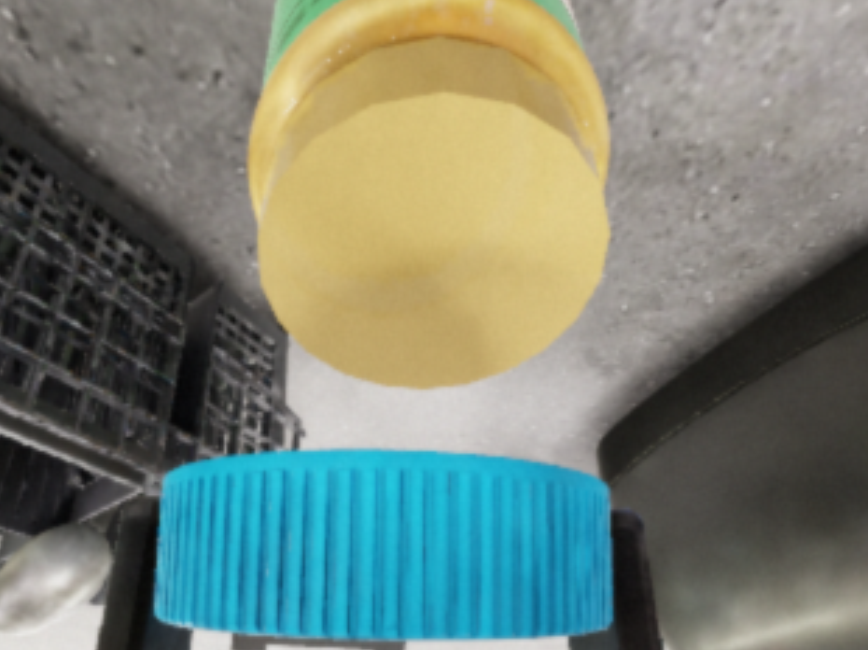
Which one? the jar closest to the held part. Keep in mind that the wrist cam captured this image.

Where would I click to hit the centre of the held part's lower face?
(387, 495)
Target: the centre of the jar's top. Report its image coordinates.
(430, 281)
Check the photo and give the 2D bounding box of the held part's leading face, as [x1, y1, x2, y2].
[163, 448, 608, 517]
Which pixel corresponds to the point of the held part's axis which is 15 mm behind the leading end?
(385, 583)
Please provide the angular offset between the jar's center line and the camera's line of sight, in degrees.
42
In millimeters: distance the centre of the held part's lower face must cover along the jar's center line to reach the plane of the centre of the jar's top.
43.6 mm
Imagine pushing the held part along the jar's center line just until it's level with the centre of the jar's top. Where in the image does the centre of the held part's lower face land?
(385, 307)
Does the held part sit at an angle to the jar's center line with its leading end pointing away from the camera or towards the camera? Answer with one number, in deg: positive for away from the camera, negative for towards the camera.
-19
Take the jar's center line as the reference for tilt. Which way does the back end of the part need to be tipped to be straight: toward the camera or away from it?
The back end needs to be tipped toward the camera.
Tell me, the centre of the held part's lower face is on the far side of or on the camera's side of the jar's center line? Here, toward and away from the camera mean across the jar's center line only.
far side
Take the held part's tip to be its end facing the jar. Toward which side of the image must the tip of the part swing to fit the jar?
Left
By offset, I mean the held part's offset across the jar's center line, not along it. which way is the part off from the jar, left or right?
left
